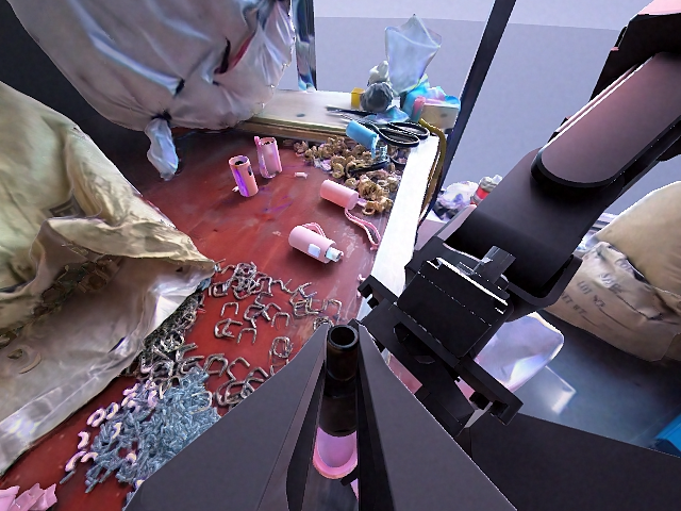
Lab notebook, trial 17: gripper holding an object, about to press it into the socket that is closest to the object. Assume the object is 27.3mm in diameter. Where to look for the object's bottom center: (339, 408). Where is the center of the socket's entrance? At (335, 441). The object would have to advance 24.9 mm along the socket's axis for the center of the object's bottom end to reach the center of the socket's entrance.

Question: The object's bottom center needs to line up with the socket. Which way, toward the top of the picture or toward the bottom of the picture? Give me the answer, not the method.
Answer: Down
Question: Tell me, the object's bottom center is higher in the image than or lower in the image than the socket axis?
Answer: Higher
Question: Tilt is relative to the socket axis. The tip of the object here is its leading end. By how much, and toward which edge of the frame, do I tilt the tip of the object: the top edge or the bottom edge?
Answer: 22° toward the top edge
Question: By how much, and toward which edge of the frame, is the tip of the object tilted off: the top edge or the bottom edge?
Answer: 22° toward the bottom edge
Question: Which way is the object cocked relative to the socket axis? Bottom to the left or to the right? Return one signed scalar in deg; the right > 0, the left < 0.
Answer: -1
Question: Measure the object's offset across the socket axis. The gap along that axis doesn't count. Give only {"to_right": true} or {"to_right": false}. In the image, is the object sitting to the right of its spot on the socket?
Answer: {"to_right": true}
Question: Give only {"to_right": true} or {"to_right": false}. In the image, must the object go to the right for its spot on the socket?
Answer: {"to_right": false}
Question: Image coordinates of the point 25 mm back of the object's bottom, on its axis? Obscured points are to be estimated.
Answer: (340, 377)
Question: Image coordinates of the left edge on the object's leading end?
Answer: (313, 407)
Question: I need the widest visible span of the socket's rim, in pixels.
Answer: 62
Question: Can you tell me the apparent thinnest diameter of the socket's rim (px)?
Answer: 48
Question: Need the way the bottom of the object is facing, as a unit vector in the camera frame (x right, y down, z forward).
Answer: [-0.03, 0.88, 0.47]
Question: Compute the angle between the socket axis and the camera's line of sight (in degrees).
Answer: 1
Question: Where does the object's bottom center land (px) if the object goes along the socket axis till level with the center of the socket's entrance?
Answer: (339, 413)
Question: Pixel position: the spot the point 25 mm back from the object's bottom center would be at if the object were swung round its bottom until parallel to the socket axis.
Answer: (339, 400)
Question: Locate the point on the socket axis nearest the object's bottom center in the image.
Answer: (334, 440)
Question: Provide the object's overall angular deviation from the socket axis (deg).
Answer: 22
